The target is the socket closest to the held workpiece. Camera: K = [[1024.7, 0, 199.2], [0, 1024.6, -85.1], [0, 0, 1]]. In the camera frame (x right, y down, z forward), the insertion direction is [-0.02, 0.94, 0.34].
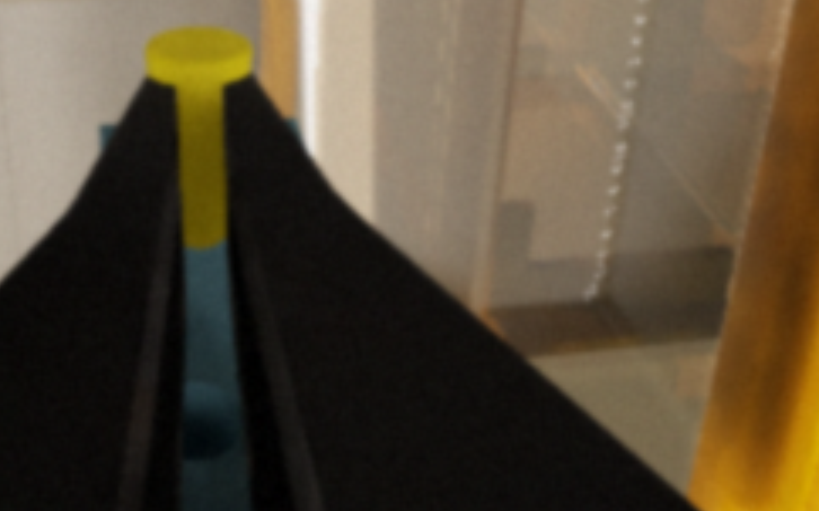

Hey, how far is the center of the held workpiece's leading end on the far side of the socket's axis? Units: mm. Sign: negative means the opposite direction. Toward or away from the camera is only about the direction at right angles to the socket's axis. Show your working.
Leading end at [198, 242], socket at [194, 419]
Gap along the axis ≈ 25.6 mm
Pushed straight in, it lands at [194, 416]
Its miss has a component of 3.2 px farther from the camera
Scale that way ≈ 6.59 px/mm
Offset = 3.2 / 6.59 = 0.5 mm
Answer: 0.5

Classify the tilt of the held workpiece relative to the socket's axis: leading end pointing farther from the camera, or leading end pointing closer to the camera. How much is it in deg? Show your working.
If it were straight, the held workpiece would be seen about 52° from end-on
It's seen about 58° from end-on
Its back end leans 58 - 52 = 6° farther from the camera, so its leading end points closer to the camera
Answer: 6° closer
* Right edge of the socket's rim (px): [243, 421]
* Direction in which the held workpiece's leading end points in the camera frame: [0.00, 0.97, 0.24]
